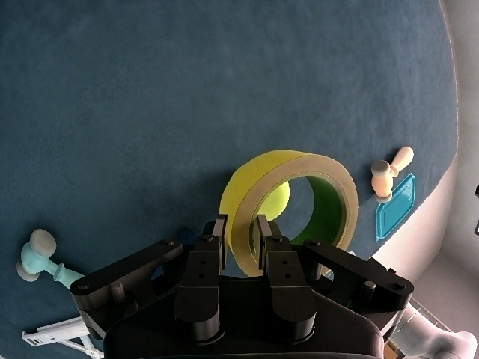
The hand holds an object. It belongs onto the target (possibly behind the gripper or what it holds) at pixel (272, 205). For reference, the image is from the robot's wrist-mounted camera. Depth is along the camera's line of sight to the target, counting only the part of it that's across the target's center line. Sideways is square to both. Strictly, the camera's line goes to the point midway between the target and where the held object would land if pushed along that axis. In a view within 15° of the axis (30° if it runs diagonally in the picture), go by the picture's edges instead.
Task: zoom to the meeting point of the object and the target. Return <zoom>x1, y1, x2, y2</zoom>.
<zoom>190, 110, 370, 290</zoom>
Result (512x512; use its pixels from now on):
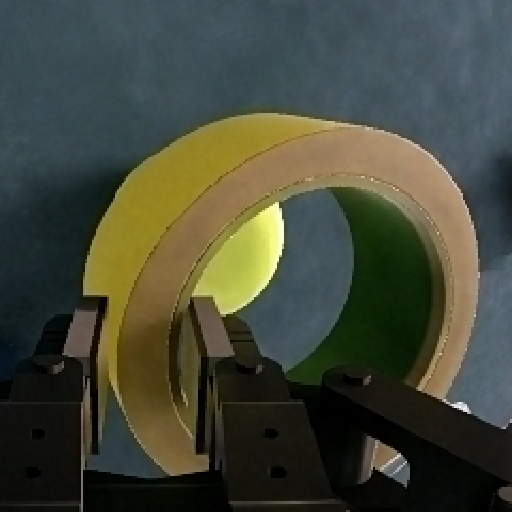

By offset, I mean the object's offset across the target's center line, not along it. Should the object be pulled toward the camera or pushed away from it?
pushed

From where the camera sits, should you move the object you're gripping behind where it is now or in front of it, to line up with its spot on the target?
Behind

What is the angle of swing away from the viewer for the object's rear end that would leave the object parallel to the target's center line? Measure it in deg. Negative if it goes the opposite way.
12

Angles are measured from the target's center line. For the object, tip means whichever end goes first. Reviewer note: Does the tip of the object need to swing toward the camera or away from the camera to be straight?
The tip needs to swing 12° toward the camera.

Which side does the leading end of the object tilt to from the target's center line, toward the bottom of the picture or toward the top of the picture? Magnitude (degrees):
Down, 2 degrees

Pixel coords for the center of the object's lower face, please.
(250, 277)

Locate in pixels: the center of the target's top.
(234, 270)

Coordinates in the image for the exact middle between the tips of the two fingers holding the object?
(146, 345)

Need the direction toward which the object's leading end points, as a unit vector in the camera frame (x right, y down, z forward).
[-0.23, -0.18, 0.96]

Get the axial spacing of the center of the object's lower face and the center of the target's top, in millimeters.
11 mm

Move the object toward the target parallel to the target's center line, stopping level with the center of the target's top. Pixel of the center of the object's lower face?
(233, 262)
